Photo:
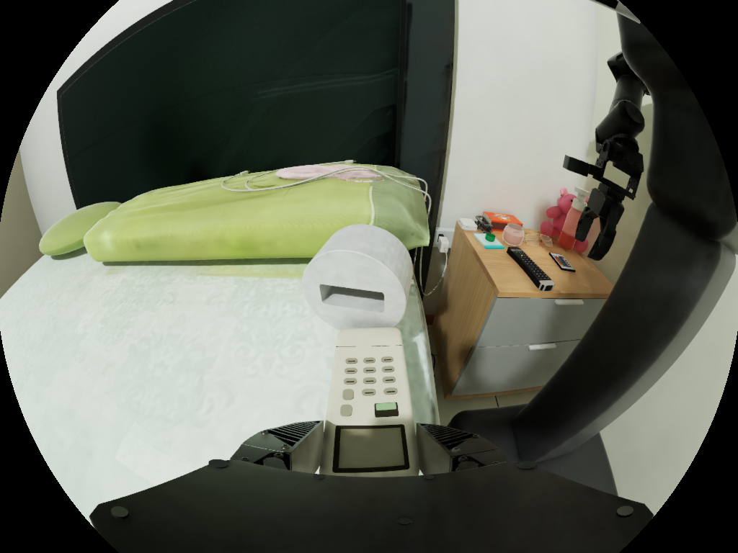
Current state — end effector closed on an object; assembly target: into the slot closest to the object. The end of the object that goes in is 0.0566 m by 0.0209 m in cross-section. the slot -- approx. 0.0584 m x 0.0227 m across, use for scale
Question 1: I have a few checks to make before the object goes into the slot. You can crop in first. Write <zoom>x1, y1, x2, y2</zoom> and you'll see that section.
<zoom>220, 210, 510, 500</zoom>
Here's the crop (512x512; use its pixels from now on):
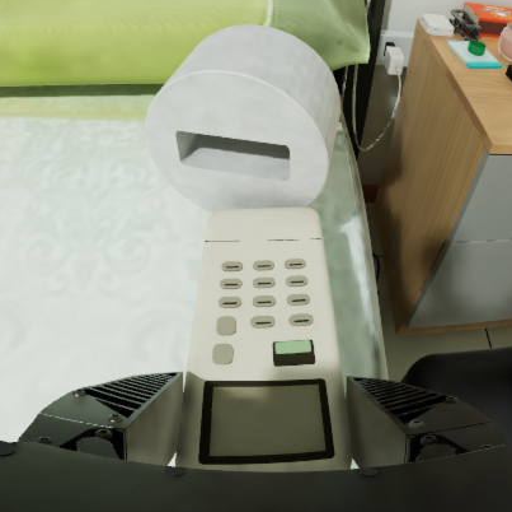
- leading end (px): (263, 220)
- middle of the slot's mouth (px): (231, 156)
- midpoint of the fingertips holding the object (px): (264, 406)
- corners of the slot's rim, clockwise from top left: (174, 130), (290, 145), (289, 181), (180, 164)
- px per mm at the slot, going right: 2.0
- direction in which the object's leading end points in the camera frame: [0.00, -0.45, 0.89]
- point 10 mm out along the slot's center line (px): (225, 169)
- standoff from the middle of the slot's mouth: 7.4 mm
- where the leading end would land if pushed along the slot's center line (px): (267, 211)

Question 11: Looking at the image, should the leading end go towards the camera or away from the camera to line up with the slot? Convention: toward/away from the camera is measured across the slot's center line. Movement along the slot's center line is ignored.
towards

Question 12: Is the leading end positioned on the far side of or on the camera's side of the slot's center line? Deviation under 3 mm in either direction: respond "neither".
far side

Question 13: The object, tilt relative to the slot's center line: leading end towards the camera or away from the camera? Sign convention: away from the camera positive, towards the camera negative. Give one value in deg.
12

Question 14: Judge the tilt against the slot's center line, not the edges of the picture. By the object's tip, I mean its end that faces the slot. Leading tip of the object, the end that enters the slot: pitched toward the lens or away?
Away

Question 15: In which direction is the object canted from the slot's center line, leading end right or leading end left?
left

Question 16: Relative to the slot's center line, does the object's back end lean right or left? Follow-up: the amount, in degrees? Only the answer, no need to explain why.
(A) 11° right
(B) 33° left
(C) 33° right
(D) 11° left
A
